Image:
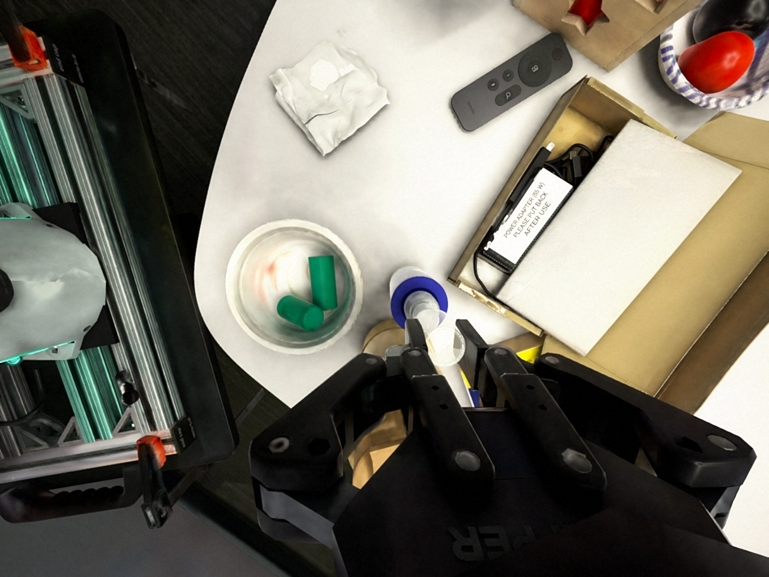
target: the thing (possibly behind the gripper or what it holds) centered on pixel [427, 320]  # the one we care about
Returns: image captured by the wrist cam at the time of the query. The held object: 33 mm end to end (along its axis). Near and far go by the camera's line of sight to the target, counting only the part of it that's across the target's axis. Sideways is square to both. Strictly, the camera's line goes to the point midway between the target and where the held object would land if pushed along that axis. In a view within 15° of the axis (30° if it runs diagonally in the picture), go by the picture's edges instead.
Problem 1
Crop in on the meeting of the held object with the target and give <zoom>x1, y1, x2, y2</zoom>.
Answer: <zoom>390, 280, 490, 380</zoom>
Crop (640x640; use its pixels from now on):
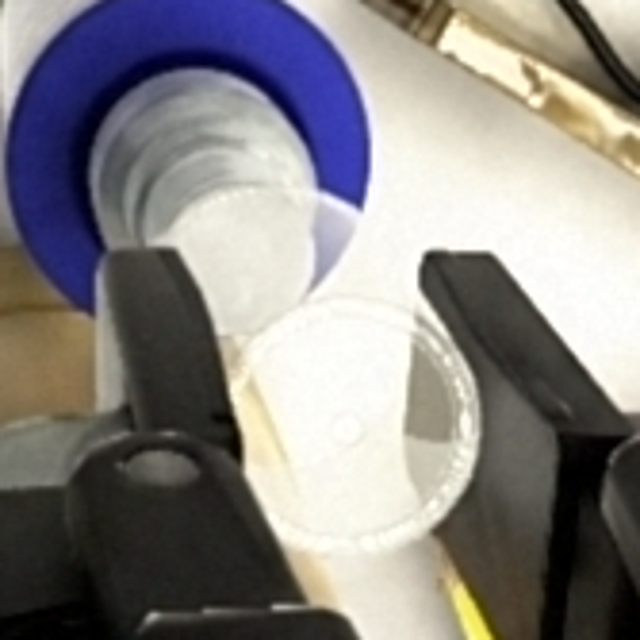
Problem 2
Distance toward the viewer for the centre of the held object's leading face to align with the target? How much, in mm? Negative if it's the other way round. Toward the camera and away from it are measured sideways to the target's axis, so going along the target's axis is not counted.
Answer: -2
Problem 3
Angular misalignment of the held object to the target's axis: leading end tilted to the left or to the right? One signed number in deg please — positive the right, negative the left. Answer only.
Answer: -3
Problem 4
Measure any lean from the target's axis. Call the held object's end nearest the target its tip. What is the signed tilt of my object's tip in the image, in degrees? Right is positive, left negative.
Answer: -3°
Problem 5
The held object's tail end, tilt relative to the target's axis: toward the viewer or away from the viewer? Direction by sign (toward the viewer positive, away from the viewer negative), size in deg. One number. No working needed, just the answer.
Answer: +2
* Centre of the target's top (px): [237, 260]
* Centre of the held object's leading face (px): [270, 327]
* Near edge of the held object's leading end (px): [206, 198]
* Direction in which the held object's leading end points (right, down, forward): [-0.02, -0.10, 0.99]
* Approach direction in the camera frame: [0.01, -0.15, 0.99]
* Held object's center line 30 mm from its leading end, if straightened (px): [324, 439]
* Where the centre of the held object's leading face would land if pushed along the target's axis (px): [229, 244]
